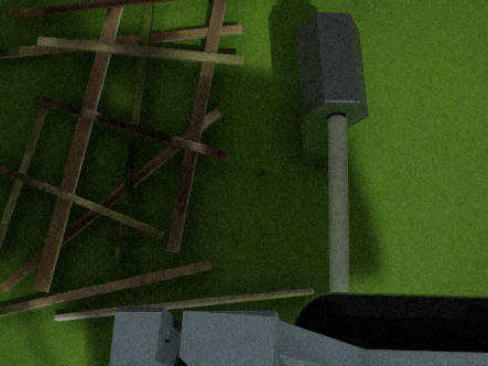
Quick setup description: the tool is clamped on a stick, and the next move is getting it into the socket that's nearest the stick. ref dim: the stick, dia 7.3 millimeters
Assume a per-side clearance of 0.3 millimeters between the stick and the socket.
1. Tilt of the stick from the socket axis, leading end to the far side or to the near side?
Far side
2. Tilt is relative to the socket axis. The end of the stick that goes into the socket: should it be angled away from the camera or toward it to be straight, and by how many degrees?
Toward the camera, 5°
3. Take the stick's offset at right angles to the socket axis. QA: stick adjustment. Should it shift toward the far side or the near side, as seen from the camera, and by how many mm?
Far side, 8.4 mm
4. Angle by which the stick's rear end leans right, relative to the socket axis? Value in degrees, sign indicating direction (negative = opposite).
-5
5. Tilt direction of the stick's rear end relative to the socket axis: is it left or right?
Left
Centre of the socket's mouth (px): (336, 116)
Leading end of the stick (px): (337, 120)
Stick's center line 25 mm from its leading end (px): (338, 179)
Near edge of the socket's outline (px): (335, 112)
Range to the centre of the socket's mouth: 25.3 cm
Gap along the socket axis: 5.7 mm
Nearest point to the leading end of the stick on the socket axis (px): (337, 130)
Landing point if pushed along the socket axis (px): (336, 106)
